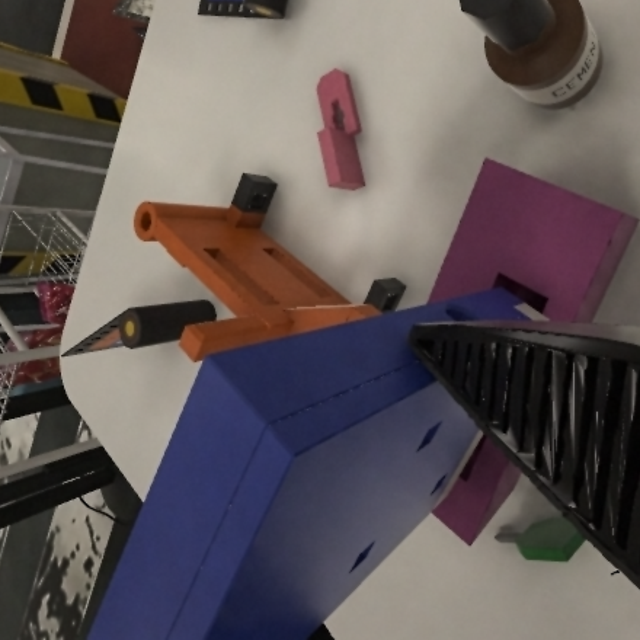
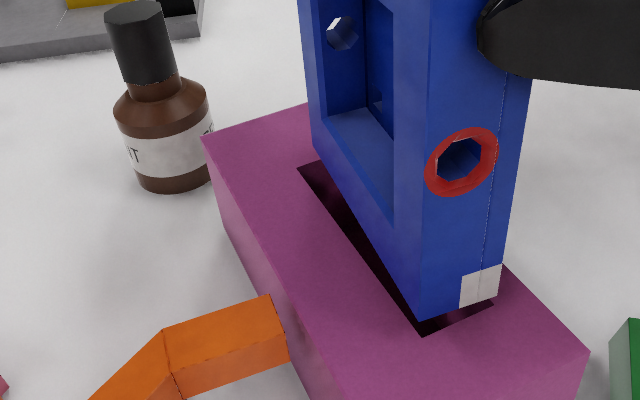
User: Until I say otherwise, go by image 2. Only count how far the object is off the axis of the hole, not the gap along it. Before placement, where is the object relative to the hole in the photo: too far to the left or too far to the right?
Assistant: It's too far to the right.
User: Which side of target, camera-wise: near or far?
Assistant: Near.
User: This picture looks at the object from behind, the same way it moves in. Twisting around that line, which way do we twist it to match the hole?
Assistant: Counterclockwise.
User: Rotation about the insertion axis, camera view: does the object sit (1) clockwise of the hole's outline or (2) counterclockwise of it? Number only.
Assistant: 1
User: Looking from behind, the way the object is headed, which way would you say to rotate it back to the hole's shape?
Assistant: Counterclockwise.
